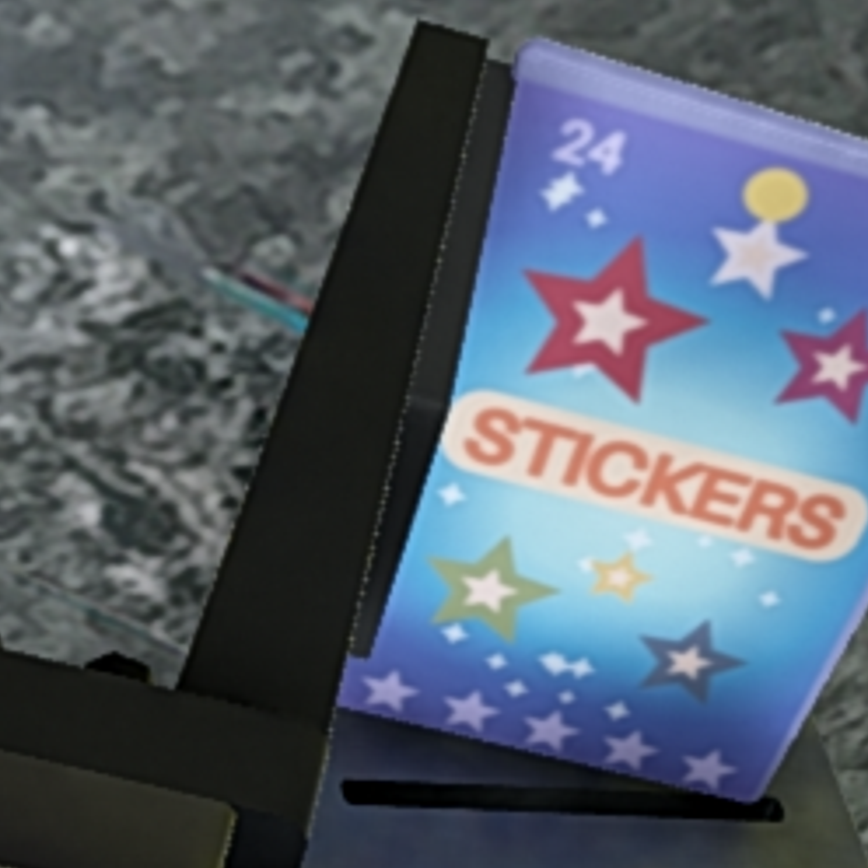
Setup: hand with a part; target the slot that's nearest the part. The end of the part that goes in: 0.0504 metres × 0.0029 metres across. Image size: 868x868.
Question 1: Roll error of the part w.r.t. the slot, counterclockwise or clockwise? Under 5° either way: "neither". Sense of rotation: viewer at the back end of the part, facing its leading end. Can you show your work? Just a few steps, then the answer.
Across its leading end, its midline runs from [337, 700] to [746, 799]
Matched to the slot, that would run from [335, 744] to [740, 755]
So it's rolled about 15° clockwise
Final answer: clockwise
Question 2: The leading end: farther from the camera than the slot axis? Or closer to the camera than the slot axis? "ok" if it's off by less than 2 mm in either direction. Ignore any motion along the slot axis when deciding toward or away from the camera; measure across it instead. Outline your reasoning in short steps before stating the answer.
Leading end at [544, 750], slot at [571, 801]
Gap along the axis ≈ 1.6 mm
Pushed straight in, it lands at [540, 760]
Its miss has a component of 25.7 px farther from the camera
Scale that way ≈ 6.51 px/mm
Offset = 25.7 / 6.51 = 3.9 mm
Final answer: farther
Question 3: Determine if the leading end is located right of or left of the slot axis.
left
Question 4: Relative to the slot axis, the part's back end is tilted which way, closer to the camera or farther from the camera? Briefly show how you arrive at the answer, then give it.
If it were straight, the part would be seen about 47° from end-on
It's seen about 41° from end-on
Its back end leans 47 - 41 = 6° closer to the camera, so its leading end points farther from the camera
Final answer: closer
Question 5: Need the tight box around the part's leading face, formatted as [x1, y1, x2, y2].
[335, 690, 746, 809]
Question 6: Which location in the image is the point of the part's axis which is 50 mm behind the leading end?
[681, 424]
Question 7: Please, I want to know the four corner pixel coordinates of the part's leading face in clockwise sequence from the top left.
[340, 690], [746, 789], [746, 809], [335, 710]
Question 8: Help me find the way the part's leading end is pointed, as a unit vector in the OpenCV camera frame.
[-0.28, 0.77, 0.58]
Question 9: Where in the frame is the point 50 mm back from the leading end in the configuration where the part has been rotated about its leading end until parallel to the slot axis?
[683, 396]
